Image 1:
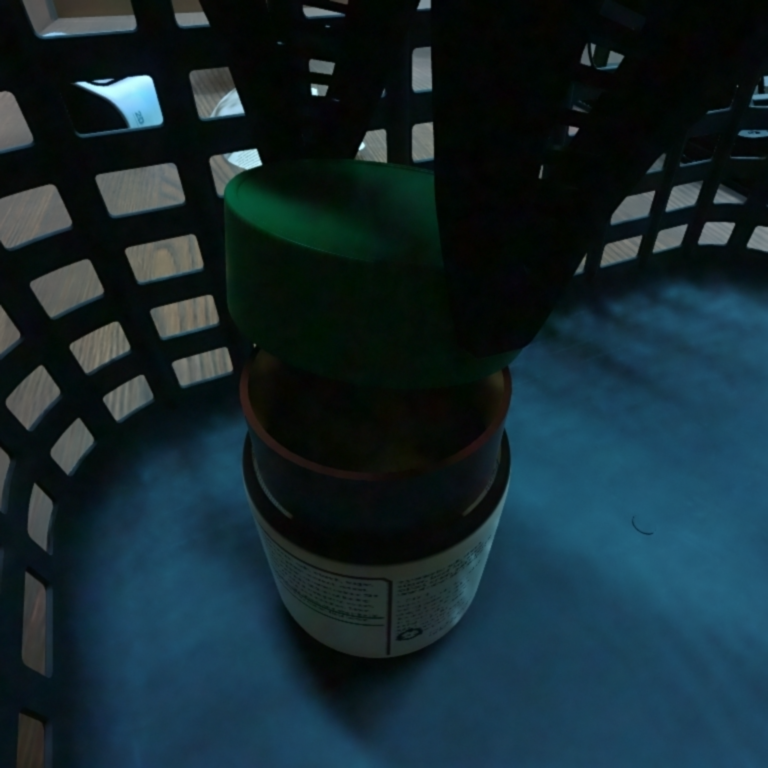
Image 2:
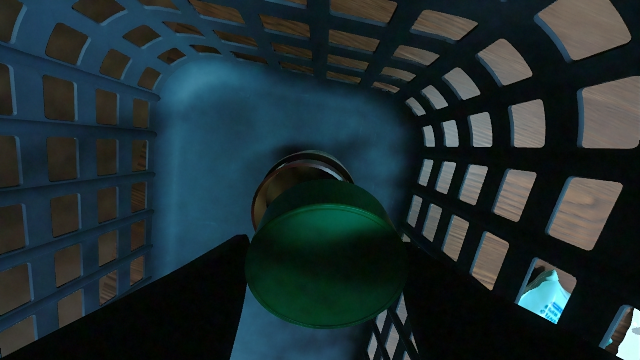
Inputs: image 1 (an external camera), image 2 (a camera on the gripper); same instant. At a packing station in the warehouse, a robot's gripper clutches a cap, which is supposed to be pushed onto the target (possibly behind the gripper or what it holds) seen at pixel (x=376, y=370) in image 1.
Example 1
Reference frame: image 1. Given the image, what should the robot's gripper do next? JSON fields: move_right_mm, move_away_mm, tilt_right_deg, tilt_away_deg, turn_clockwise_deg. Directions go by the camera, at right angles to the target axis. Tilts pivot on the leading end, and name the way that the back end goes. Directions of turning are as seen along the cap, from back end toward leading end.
{"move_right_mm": -1.0, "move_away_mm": -15.1, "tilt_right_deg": -7, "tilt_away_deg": -7, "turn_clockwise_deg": 0}

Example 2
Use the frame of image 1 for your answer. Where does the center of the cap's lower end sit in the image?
[380, 301]

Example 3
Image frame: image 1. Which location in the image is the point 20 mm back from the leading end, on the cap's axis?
[391, 215]

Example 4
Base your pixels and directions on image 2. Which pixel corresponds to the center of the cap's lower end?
[325, 239]

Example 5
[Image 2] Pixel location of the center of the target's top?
[304, 216]

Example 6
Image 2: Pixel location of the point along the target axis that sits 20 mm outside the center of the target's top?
[299, 232]

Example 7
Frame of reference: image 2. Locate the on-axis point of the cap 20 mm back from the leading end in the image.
[326, 270]

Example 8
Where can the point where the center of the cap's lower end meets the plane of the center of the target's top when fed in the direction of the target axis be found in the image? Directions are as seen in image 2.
[325, 232]

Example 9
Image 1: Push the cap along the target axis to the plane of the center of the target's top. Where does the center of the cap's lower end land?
[380, 329]
